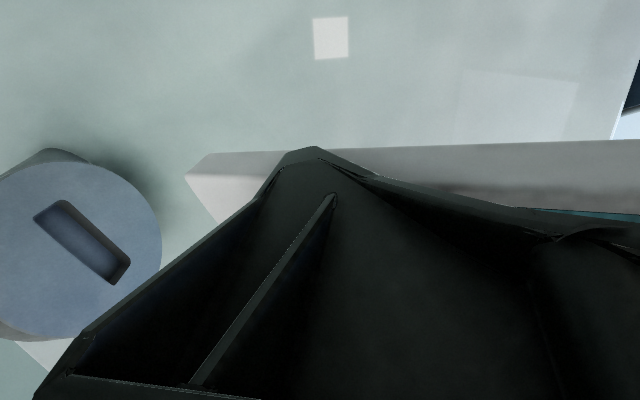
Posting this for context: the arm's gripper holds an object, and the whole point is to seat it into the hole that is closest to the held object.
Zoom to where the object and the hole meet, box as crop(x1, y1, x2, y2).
crop(0, 10, 350, 360)
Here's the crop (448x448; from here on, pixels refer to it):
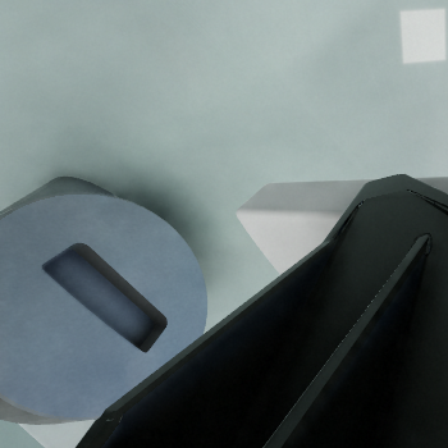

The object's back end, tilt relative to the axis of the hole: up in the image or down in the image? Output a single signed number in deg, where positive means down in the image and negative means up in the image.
14.9

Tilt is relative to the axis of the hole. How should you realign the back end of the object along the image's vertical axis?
Tilt it up

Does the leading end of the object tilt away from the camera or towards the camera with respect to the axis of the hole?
Away

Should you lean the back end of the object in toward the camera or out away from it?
away

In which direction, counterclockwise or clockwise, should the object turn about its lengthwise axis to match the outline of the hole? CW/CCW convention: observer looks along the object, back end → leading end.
Clockwise

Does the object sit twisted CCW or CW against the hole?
It sits twisted 5.2° CCW.

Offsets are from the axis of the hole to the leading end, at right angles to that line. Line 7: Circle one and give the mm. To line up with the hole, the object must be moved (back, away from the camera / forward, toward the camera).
Forward, toward the camera, 4 mm

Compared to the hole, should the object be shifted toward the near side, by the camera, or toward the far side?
Toward the near side, 4 mm.
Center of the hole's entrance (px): (113, 298)
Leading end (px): (287, 251)
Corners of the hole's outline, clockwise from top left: (37, 268), (79, 237), (171, 322), (144, 355)
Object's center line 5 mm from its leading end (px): (296, 252)
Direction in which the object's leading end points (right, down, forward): [-0.85, -0.06, 0.53]
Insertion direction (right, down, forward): [-0.91, 0.23, 0.34]
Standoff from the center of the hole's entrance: 97 mm
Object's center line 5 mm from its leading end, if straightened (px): (298, 248)
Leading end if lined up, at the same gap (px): (280, 251)
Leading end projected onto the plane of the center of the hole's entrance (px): (123, 297)
